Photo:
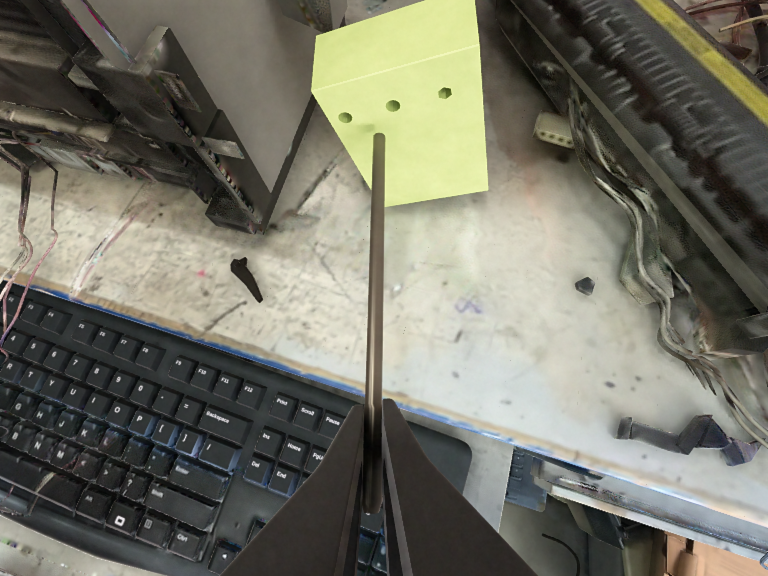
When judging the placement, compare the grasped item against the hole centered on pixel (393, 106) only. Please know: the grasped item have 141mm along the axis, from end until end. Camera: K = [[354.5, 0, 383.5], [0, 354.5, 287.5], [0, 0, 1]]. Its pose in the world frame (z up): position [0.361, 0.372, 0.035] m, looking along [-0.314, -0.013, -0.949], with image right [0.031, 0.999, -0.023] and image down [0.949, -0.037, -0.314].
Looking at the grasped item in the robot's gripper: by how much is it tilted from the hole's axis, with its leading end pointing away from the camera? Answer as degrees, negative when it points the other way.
4
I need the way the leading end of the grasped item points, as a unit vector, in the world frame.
[-1.00, 0.04, -0.07]
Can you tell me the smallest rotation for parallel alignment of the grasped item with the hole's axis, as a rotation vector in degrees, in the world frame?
[0, 4, 0]
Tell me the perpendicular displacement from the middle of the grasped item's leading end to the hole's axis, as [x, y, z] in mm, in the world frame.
[0.2, 6.0, 9.5]
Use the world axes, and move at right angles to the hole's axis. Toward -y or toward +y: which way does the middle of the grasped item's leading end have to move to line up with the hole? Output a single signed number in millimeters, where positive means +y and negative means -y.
6
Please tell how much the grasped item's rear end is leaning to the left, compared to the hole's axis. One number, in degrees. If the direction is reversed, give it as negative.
0
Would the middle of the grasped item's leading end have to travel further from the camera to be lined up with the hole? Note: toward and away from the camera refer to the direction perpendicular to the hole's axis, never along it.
no
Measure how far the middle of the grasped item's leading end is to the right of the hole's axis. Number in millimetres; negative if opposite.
-6
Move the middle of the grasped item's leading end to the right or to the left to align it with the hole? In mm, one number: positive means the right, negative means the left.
6
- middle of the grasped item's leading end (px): (379, 137)
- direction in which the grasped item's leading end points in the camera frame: [0.01, -0.92, 0.38]
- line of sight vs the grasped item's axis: 45°
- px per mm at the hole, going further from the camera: 1.9
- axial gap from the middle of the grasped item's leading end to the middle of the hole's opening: 8 mm
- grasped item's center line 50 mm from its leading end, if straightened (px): (378, 240)
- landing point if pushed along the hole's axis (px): (379, 123)
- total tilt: 4°
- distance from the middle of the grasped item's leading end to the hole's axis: 11 mm
